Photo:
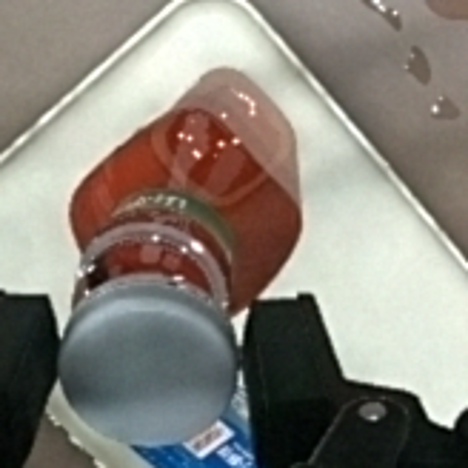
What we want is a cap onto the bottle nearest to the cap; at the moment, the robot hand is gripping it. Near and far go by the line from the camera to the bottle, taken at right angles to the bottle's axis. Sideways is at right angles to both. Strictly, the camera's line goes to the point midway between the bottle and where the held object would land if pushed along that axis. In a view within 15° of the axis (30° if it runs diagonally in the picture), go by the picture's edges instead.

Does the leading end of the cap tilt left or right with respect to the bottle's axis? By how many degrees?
7° left
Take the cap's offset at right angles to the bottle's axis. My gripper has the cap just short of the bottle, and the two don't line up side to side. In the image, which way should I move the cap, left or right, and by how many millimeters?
Left, 6 mm
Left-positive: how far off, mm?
-6 mm
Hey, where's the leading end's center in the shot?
(150, 353)
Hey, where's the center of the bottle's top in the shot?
(139, 316)
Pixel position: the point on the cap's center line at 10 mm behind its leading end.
(147, 375)
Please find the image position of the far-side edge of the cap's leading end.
(120, 418)
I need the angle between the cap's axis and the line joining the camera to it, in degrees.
30
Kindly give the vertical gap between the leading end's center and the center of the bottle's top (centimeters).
1.7
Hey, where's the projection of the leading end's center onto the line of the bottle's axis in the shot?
(125, 345)
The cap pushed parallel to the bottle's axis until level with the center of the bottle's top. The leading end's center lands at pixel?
(162, 322)
